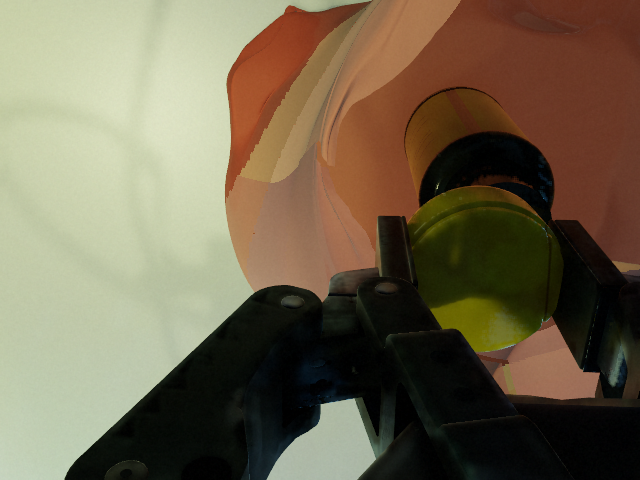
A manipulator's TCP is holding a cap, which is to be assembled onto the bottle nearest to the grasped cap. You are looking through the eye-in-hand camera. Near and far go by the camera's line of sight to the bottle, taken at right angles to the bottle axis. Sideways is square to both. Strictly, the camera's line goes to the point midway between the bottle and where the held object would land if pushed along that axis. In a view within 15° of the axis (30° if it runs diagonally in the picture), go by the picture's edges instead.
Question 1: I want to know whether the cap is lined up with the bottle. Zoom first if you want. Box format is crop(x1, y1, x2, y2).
crop(260, 10, 640, 390)
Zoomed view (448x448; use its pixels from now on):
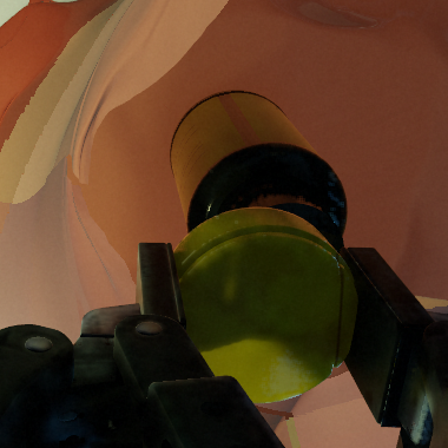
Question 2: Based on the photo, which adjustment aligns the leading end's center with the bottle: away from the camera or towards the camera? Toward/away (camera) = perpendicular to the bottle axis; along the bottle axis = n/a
away
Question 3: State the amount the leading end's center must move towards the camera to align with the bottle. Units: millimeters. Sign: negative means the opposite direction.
-19
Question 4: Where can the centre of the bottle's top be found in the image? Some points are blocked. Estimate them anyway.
(285, 256)
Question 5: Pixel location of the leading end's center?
(249, 290)
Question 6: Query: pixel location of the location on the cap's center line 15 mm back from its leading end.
(262, 322)
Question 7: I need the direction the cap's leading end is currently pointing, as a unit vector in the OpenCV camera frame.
[0.03, -0.42, 0.91]
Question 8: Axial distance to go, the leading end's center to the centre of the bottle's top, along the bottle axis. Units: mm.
44 mm
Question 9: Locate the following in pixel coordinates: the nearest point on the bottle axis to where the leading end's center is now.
(325, 335)
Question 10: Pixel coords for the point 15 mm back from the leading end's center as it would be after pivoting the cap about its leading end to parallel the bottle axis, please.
(261, 323)
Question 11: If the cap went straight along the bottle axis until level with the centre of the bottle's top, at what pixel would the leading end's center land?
(222, 218)
